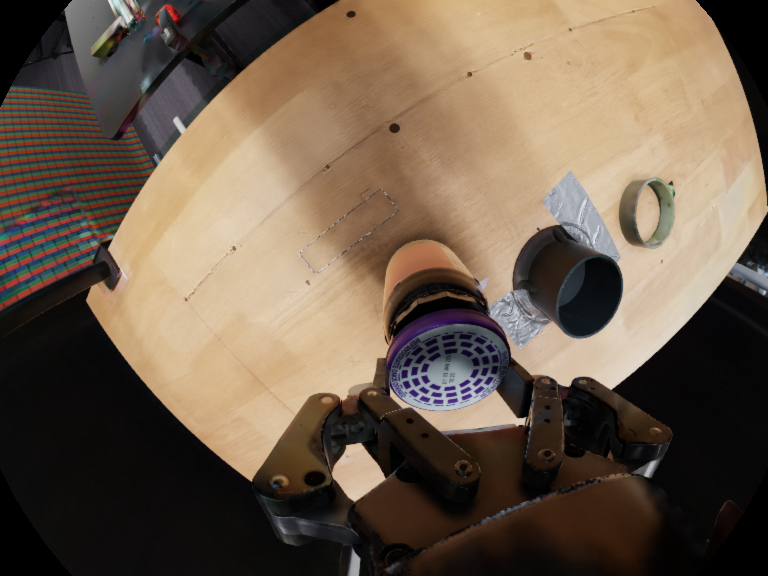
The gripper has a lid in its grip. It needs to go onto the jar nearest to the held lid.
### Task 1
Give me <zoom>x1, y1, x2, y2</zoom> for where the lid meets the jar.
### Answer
<zoom>350, 280, 540, 470</zoom>
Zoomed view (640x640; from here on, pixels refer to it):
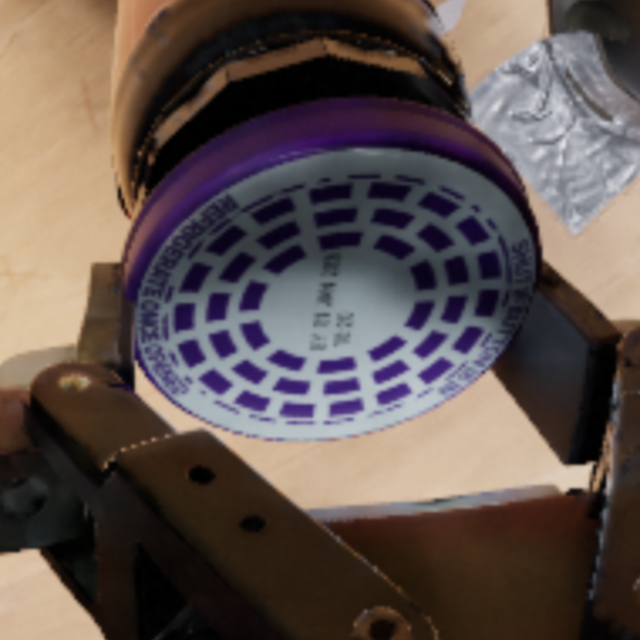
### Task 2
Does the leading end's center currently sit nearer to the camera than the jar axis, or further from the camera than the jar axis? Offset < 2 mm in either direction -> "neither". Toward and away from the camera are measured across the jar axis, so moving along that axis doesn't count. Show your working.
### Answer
Leading end at [330, 272], jar at [319, 228]
Gap along the axis ≈ 6.7 mm
Pushed straight on, it lands at [324, 249]
Its miss has a component of 22.0 px further from the camera
Scale that way ≈ 5.03 px/mm
Offset = 22.0 / 5.03 = 4.4 mm
Final answer: Further
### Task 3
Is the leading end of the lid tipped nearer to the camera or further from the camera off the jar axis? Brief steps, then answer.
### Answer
Leading end at [330, 272]
10 mm back along its center line: [340, 316]
If it were straight, that would be at [340, 309]
The difference has a component of 7.3 px further from the camera
At about 5.12 px/mm, that's 7.3 / 5.12 = 1.4 mm
Its back end leans asin(1.4 / 10) = 8° that way, so its leading end points nearer to the camera
Final answer: Nearer
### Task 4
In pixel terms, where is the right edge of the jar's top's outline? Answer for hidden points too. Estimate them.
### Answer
[494, 172]
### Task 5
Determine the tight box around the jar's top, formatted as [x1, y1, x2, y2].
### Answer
[135, 57, 493, 368]
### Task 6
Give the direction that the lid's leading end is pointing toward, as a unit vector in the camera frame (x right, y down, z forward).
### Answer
[0.01, -0.47, 0.88]
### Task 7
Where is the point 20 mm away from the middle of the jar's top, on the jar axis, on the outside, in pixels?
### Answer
[339, 299]
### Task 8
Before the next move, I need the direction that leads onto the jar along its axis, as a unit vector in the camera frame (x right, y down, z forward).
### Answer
[0.03, -0.34, 0.94]
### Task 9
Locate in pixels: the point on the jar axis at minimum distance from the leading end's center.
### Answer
[325, 250]
